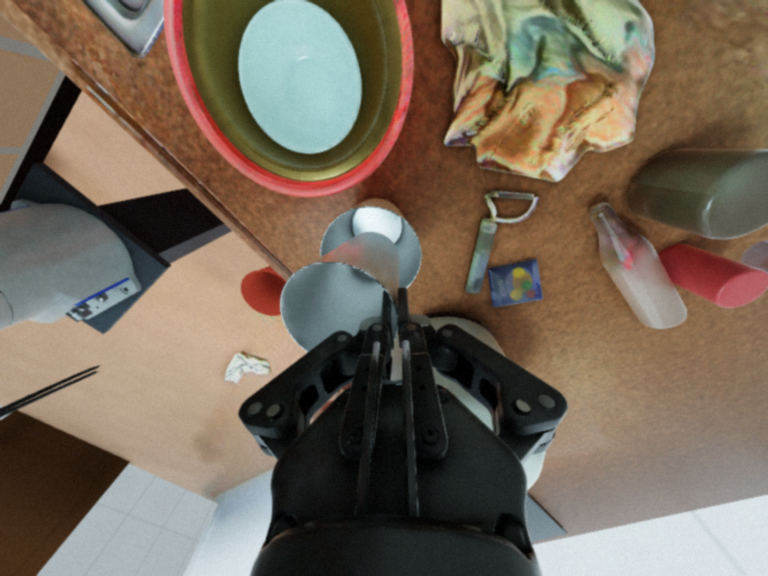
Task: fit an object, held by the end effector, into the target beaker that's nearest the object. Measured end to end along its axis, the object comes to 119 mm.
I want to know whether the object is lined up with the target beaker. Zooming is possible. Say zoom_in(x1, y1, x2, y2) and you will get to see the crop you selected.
zoom_in(280, 180, 500, 400)
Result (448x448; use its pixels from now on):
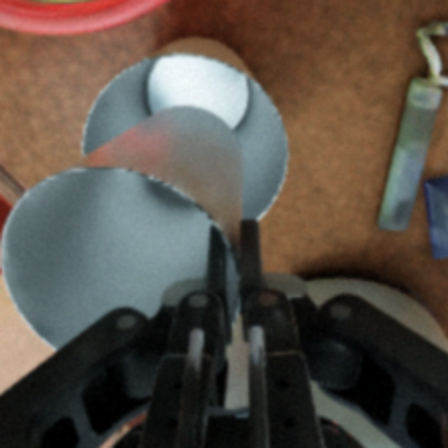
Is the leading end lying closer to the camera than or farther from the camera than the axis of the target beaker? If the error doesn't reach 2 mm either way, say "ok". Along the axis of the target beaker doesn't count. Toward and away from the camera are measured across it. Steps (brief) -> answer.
Leading end at (188, 158), target beaker at (185, 159)
Gap along the axis ≈ 10.3 mm
Pushed straight in, it lands at (190, 151)
Its miss has a component of 8.5 px closer to the camera
Scale that way ≈ 1.71 px/mm
Offset = 8.5 / 1.71 = 5.0 mm
So: Closer
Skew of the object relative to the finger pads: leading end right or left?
Right
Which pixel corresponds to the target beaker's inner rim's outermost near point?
(202, 57)
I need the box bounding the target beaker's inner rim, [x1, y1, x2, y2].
[84, 55, 285, 244]
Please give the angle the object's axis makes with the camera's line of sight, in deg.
23°
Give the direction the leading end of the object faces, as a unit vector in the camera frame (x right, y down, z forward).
[0.15, -0.44, 0.89]
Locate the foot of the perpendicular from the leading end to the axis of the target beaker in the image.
(183, 166)
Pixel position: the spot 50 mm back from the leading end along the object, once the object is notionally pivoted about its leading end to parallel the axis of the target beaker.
(181, 202)
